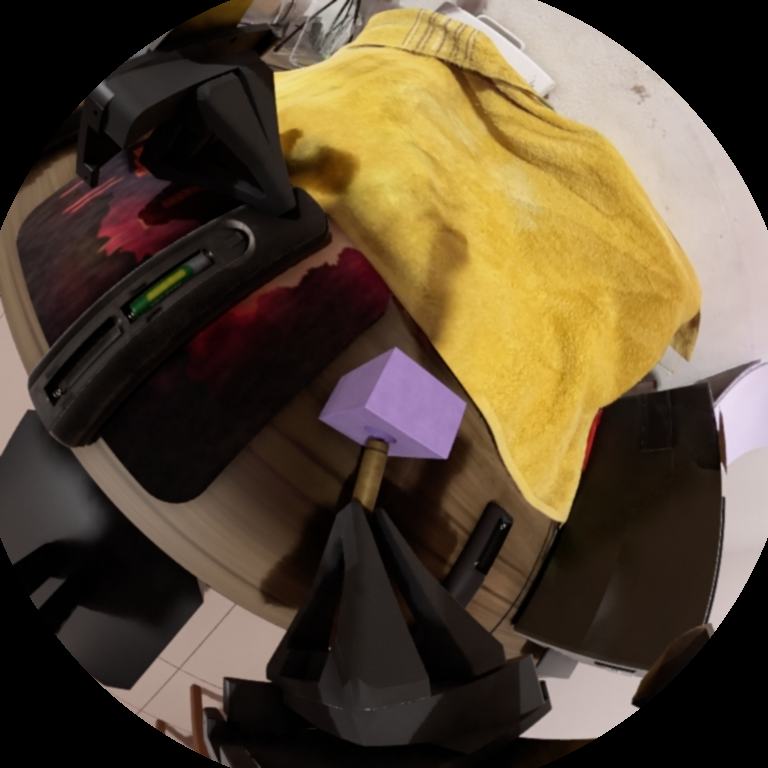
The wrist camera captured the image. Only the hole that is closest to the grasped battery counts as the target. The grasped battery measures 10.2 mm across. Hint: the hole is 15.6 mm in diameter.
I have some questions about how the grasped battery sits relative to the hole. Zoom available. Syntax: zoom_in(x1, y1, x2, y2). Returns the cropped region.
zoom_in(310, 380, 450, 520)
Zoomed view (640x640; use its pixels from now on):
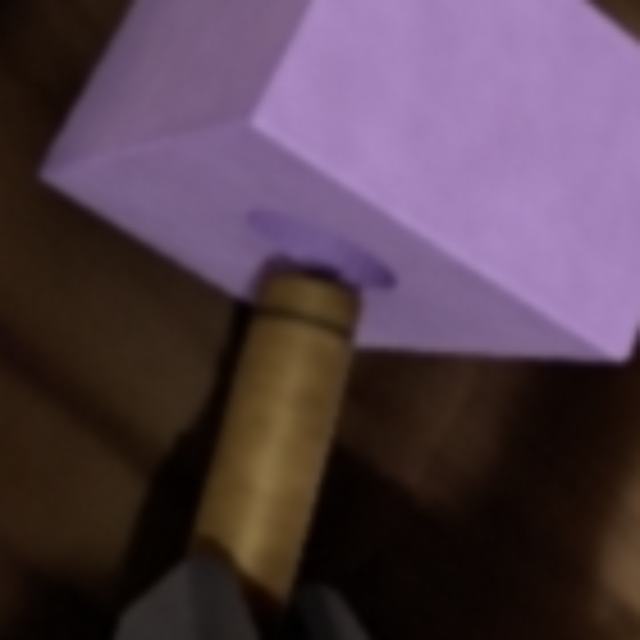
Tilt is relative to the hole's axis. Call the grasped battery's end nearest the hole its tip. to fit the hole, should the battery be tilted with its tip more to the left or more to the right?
right
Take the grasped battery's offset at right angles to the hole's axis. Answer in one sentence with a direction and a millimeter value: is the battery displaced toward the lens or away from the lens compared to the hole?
It is displaced 5 mm away from the lens.
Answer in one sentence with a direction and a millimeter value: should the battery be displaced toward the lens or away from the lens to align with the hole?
It should be displaced 5 mm toward the lens.
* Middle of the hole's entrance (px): (320,250)
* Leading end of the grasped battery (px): (316,276)
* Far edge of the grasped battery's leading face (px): (311,286)
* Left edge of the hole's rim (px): (245,215)
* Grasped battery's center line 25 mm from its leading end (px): (251,522)
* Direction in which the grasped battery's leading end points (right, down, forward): [0.24, -0.88, 0.41]
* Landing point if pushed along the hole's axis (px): (322,265)
